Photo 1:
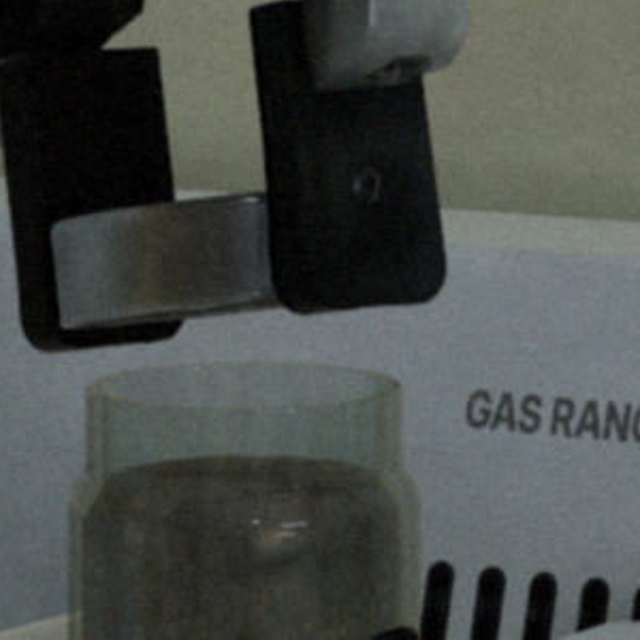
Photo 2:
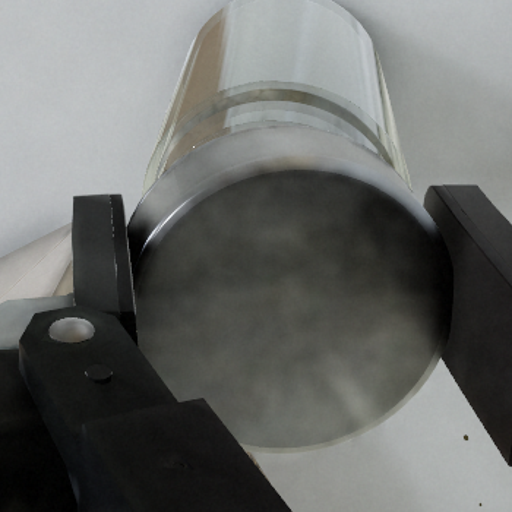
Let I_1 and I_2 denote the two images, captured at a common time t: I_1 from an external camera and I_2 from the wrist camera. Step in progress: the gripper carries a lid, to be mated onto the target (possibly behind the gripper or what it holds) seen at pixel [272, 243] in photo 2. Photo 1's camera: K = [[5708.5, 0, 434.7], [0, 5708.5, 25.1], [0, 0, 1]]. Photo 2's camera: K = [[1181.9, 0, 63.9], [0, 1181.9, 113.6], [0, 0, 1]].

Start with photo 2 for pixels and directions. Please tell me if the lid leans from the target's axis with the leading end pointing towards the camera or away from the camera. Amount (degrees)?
Towards, 1.2 degrees
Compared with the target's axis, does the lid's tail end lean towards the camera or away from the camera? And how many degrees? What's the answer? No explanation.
Away, 1.2 degrees
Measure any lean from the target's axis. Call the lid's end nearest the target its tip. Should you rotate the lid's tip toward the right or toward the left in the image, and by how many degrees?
Toward the right, 11.5°
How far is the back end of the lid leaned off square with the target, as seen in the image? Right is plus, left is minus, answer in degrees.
11.5°
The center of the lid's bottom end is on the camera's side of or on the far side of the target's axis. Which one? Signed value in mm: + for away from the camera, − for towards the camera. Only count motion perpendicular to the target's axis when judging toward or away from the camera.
0.2
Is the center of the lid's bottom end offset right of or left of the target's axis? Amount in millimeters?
Right, 0.3 mm
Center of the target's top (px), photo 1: (243, 385)
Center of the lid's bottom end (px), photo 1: (242, 308)
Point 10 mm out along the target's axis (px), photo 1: (243, 303)
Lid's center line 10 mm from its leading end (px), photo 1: (233, 226)
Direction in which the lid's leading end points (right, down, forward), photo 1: [0.12, 0.99, -0.08]
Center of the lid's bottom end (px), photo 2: (273, 271)
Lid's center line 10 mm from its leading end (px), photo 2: (286, 304)
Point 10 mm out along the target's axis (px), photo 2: (271, 271)
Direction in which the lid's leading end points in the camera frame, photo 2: [-0.01, -0.32, 0.95]
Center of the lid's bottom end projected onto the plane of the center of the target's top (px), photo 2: (274, 245)
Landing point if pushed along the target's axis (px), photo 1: (242, 384)
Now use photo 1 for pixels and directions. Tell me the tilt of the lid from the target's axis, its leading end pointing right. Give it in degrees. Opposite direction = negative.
6.3
